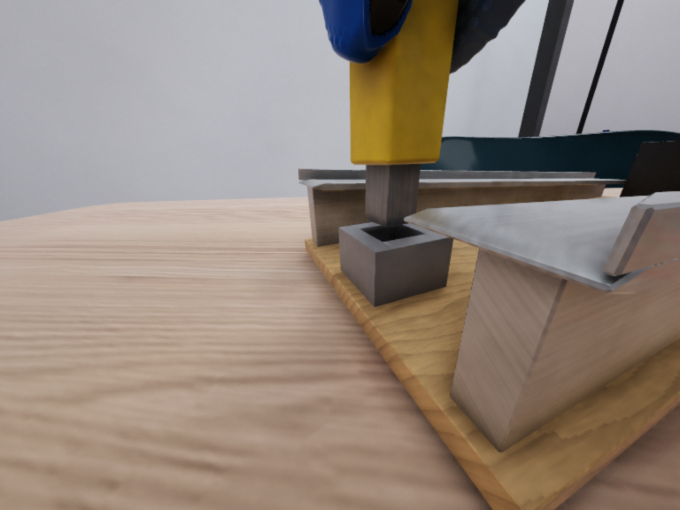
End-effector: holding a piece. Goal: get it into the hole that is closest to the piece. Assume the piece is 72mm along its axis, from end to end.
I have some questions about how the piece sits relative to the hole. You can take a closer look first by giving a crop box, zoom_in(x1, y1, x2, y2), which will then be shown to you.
zoom_in(280, 80, 480, 280)
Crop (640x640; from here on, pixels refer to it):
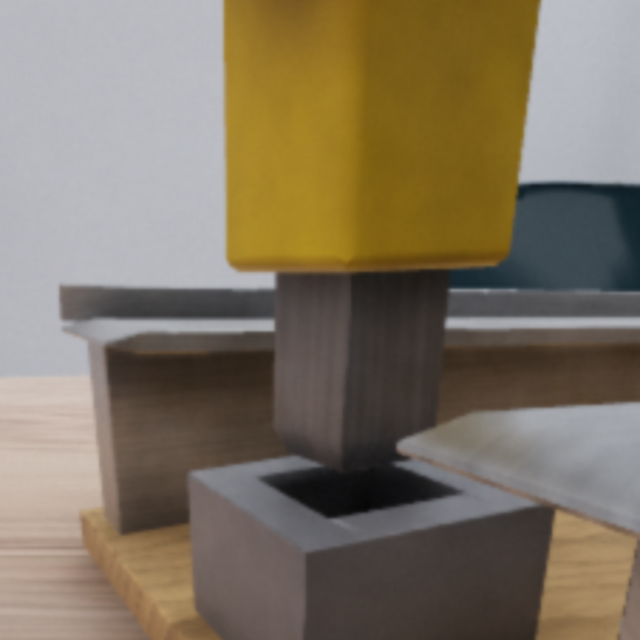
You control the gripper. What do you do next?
Twist the piece 7° clockwise, as seen from its top. Shift the piece 0.5 mm right. Then push it straight in.
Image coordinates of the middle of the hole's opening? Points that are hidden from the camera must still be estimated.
(354, 484)
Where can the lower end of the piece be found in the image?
(350, 456)
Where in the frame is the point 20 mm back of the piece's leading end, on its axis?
(361, 251)
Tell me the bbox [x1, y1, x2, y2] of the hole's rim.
[260, 459, 459, 516]
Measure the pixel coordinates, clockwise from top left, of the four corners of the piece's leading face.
(279, 453), (357, 440), (426, 460), (342, 476)
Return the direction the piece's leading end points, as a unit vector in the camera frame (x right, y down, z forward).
[0.03, 0.93, 0.38]
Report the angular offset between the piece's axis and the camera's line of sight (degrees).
76
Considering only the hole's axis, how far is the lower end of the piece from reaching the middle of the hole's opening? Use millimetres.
3.1 mm
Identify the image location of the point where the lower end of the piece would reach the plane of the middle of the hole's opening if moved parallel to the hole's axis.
(349, 484)
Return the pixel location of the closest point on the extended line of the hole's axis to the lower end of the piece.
(356, 456)
